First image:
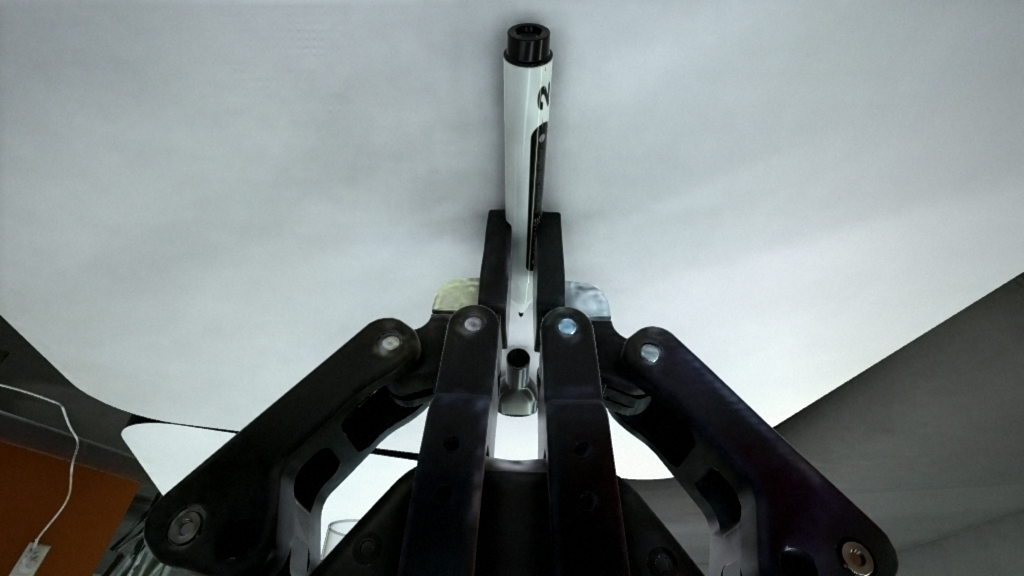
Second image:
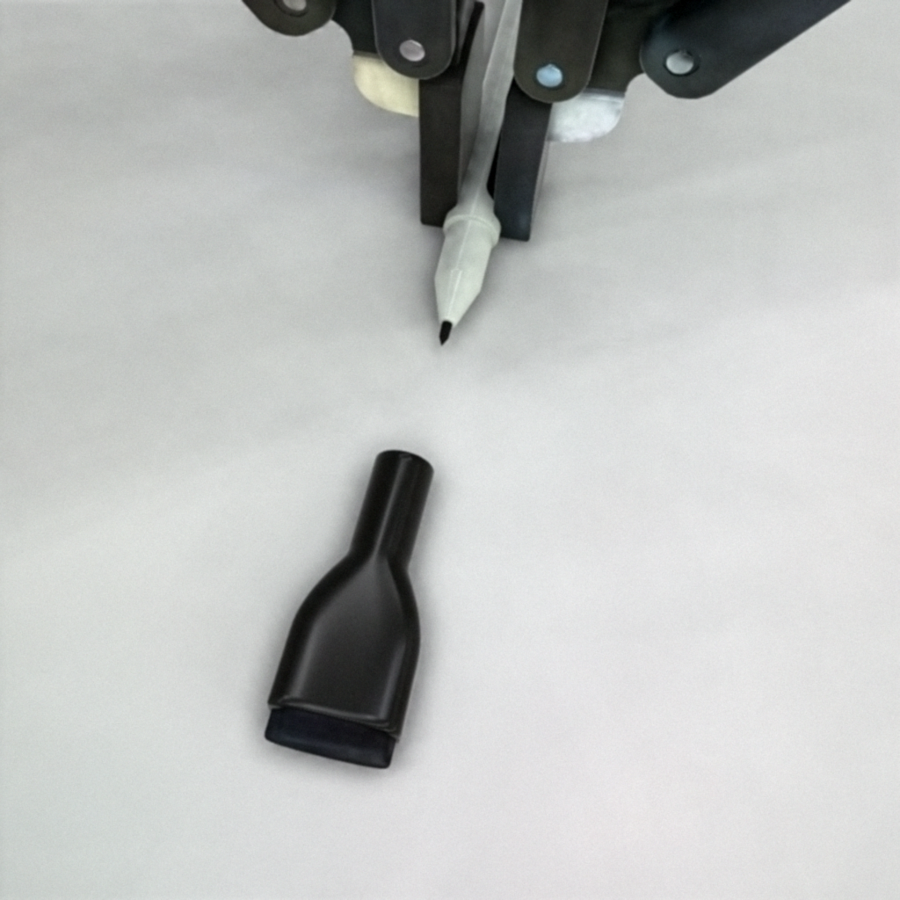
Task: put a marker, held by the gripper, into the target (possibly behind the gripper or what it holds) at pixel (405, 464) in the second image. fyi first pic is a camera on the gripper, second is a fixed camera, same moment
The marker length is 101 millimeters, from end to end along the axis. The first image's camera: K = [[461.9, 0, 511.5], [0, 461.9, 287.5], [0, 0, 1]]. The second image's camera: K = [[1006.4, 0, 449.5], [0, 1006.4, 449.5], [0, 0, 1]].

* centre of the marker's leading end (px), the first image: [520, 317]
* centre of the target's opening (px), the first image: [518, 357]
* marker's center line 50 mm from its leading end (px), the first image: [523, 216]
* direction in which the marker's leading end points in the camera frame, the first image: [0.00, 0.64, 0.77]
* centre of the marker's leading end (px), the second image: [441, 346]
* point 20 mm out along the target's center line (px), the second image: [433, 364]
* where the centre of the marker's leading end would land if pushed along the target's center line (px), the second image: [407, 469]
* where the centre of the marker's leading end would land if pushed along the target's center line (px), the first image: [519, 353]
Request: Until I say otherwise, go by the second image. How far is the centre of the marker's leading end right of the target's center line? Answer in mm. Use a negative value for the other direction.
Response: 1
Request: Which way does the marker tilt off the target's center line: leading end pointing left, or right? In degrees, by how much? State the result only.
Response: right, 1 degree
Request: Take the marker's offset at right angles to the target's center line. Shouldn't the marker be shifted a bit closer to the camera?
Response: Yes
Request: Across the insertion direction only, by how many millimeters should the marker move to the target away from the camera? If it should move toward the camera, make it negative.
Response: -2 mm
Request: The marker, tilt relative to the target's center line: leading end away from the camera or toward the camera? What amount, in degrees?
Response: away, 1 degree
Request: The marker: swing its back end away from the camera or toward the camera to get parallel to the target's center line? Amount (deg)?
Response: away, 1 degree
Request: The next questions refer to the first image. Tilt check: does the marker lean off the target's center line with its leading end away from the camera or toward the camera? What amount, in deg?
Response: away, 1 degree
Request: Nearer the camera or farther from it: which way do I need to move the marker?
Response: Nearer the camera.
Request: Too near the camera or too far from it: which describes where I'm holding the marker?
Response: Too far from it.
